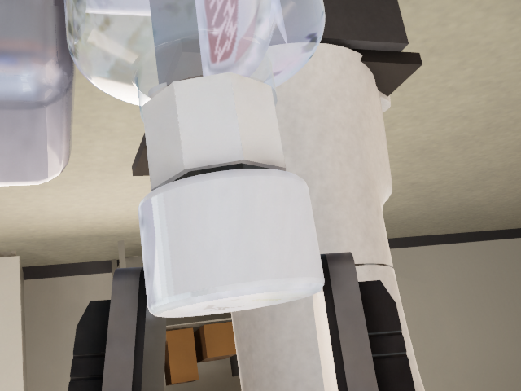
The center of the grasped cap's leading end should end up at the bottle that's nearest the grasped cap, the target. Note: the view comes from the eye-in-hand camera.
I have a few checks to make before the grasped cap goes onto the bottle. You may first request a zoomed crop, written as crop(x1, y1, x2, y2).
crop(50, 70, 310, 330)
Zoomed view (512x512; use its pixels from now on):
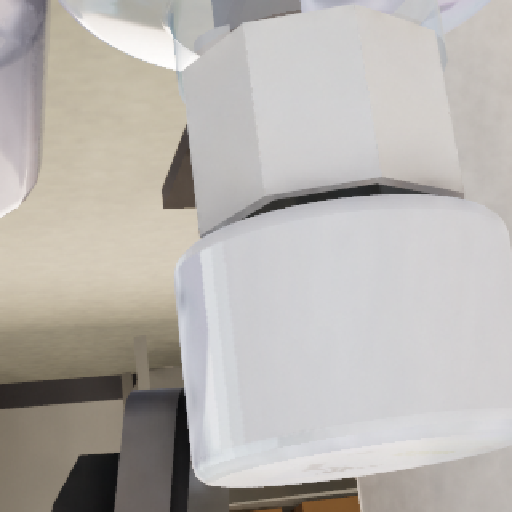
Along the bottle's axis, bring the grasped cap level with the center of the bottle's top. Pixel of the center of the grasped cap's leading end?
(339, 232)
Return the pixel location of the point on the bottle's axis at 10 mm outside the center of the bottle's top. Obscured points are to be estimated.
(353, 329)
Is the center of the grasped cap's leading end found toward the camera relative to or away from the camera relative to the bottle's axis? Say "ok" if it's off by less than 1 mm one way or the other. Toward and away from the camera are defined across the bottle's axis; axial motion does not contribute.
ok
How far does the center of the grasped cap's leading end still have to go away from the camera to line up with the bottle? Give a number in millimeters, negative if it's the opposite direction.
+0.2
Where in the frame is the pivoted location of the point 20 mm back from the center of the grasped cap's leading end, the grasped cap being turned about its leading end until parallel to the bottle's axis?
(369, 444)
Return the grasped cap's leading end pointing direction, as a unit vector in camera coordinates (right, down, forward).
[-0.15, -0.95, 0.26]
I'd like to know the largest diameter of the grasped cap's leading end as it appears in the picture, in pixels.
335 px
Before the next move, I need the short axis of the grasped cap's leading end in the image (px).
90 px
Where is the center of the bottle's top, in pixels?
(339, 233)
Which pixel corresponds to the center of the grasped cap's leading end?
(341, 244)
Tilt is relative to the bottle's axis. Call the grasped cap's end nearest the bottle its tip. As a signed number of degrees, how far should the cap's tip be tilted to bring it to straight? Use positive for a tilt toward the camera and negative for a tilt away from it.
-2.6°
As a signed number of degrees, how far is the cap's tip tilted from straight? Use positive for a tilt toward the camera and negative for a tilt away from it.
+2.6°
